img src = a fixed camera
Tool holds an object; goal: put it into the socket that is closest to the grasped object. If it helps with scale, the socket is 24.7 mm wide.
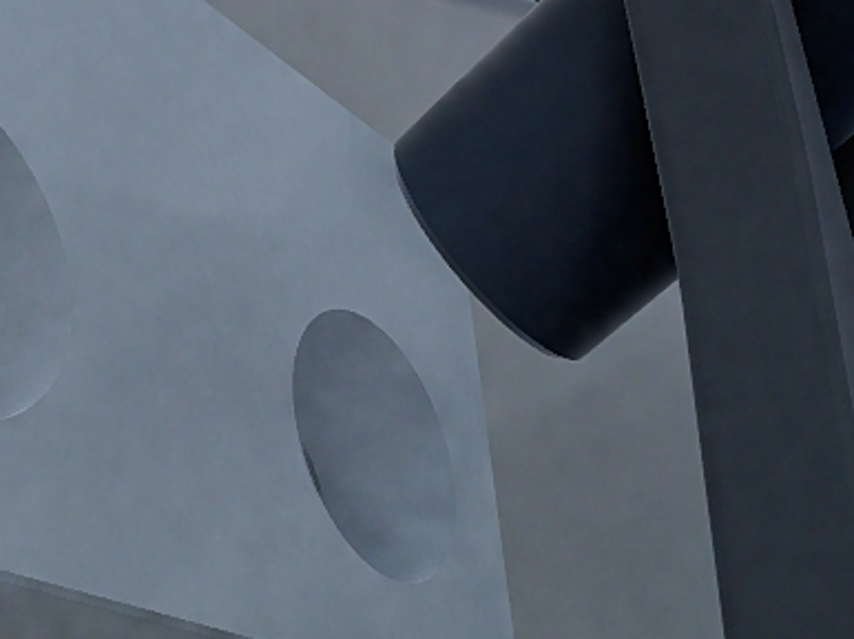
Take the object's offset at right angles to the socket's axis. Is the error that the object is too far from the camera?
Yes
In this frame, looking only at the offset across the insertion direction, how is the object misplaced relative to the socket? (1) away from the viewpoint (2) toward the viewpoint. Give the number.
1
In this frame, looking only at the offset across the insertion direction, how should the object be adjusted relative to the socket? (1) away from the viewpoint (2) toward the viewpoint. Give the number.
2
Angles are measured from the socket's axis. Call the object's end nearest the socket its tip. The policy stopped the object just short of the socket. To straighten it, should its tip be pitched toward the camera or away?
Its tip should be pitched away from the camera.
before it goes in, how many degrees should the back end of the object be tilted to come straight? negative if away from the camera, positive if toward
+7.0°
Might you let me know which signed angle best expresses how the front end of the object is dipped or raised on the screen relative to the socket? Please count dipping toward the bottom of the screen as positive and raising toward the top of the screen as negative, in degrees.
+18.7°
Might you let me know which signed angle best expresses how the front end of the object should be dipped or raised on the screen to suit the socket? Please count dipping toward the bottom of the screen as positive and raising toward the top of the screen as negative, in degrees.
-18.7°
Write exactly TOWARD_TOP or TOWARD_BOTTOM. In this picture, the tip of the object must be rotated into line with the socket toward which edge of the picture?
TOWARD_TOP
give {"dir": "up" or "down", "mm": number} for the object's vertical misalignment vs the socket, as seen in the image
{"dir": "up", "mm": 12}
